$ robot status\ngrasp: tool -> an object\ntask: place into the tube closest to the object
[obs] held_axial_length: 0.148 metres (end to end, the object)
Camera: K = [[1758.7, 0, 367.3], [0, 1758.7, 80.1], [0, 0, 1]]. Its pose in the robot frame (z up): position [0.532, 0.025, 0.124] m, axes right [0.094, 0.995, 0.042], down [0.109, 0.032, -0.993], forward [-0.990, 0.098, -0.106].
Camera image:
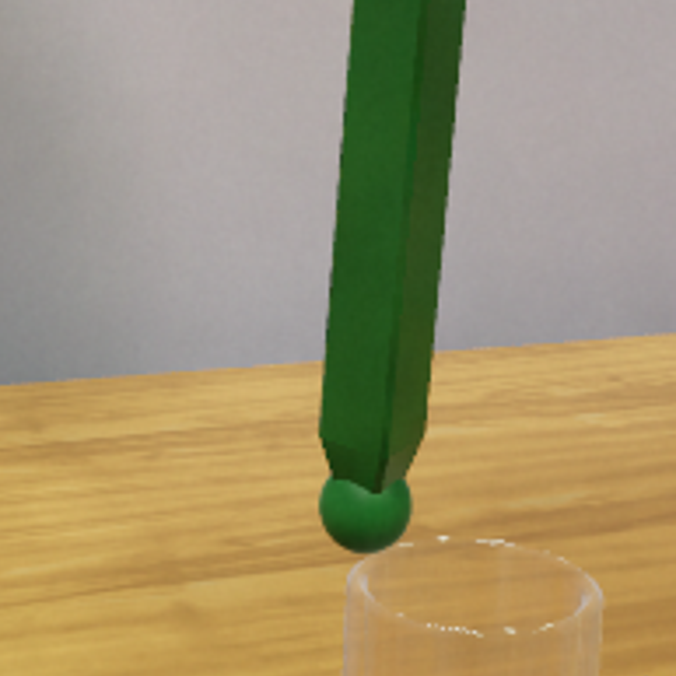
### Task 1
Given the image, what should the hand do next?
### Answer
Tilt the object's back end 3° to the left and 6° away from the viewer, pivoting on its leading end. Move the object 5.6 mm to the right. Then slide it straight in.
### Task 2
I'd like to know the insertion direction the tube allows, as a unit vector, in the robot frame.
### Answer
[0.00, 0.00, -1.00]
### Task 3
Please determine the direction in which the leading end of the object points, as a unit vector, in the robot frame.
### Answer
[-0.11, -0.03, -0.99]
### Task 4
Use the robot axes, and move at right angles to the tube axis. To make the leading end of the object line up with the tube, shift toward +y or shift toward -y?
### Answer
+y
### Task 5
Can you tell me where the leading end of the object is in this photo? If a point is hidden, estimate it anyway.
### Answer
(361, 548)
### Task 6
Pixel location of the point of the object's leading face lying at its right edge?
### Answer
(405, 553)
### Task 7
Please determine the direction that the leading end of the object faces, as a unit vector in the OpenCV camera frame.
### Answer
[-0.08, 0.97, 0.21]
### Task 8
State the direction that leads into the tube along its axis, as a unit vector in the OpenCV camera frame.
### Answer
[-0.04, 0.99, 0.11]
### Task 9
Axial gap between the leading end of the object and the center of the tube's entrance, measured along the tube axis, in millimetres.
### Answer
1.5 mm
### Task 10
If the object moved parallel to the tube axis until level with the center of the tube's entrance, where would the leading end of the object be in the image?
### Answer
(360, 578)
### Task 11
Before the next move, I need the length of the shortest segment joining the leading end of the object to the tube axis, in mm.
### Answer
5.6 mm
